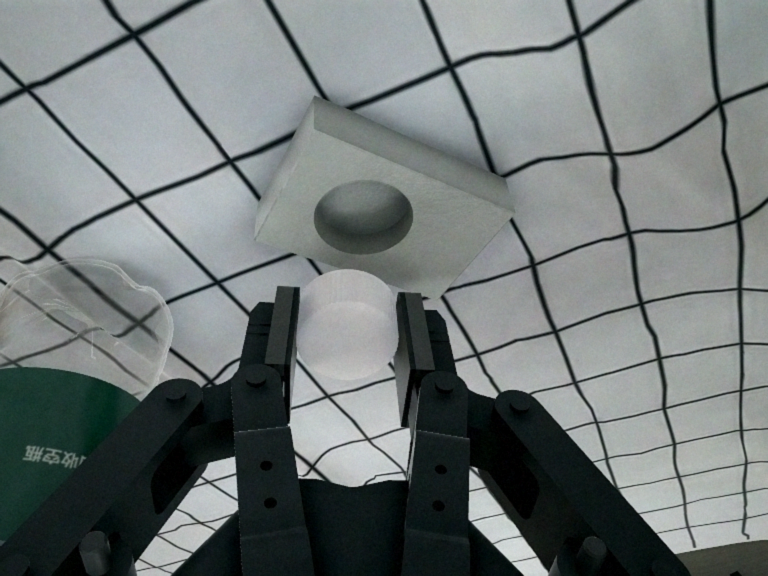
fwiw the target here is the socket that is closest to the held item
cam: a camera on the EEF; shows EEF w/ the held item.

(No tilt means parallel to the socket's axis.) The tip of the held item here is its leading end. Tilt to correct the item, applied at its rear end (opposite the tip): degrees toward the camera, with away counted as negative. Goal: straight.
-12°

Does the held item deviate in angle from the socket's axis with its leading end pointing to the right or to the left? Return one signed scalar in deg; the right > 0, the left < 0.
1

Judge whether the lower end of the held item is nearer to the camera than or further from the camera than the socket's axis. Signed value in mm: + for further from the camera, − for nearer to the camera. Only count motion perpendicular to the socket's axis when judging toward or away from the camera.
17.0

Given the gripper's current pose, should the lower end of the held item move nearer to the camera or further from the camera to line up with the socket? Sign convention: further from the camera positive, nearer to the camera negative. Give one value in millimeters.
-17.0
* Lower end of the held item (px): [347, 309]
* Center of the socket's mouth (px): [363, 219]
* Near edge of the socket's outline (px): [362, 179]
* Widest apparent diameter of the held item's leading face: 98 px
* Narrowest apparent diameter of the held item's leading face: 78 px
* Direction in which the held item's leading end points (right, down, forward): [-0.05, -0.58, 0.81]
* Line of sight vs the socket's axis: 42 deg
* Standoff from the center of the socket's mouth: 23.6 mm
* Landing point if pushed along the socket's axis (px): [345, 257]
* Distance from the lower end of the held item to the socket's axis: 18.2 mm
